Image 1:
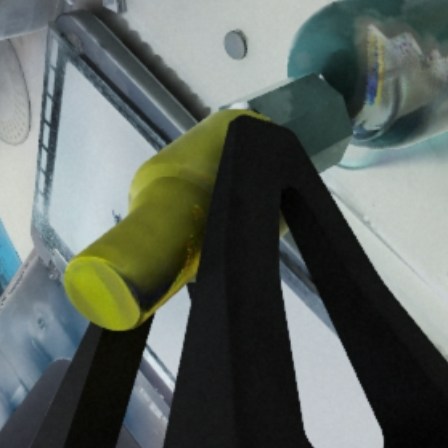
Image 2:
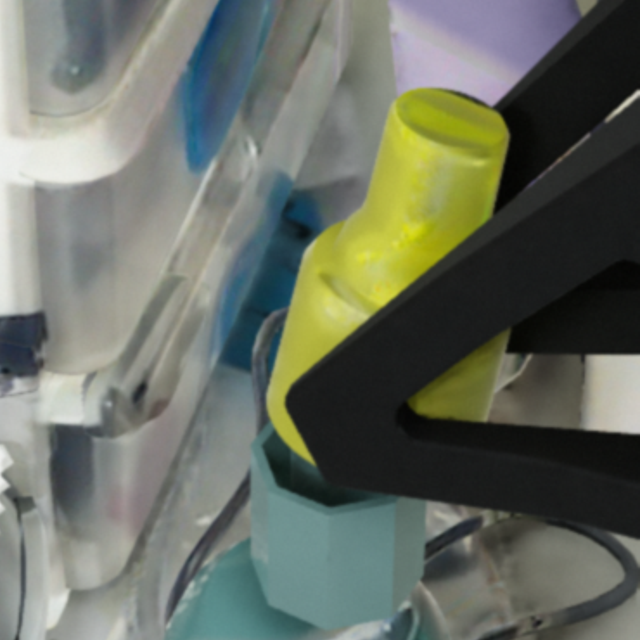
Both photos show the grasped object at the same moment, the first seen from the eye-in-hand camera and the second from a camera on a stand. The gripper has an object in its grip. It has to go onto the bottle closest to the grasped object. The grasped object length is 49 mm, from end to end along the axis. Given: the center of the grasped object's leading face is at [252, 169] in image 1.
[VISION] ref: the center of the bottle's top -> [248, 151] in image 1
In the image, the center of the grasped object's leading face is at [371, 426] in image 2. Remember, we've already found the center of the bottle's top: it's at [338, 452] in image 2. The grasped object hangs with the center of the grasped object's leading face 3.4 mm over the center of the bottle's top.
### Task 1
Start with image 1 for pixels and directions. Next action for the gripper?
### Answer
Swing the object's back end 8.5° toward the top of the picture and 10.8° away from the viewer, pivoting on its leading end. Move the object 4 mm toward the top of the picture and 3 mm away from the viewer. Then guide it straight on.
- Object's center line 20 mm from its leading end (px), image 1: [199, 213]
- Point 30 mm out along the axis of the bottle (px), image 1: [140, 204]
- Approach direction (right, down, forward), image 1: [0.74, -0.37, 0.56]
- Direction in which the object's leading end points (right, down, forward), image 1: [0.56, -0.44, 0.70]
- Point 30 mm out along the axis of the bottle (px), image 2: [341, 285]
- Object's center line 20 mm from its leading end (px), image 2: [403, 304]
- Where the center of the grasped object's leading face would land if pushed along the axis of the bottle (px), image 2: [371, 444]
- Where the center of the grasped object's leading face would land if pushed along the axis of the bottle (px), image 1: [262, 163]
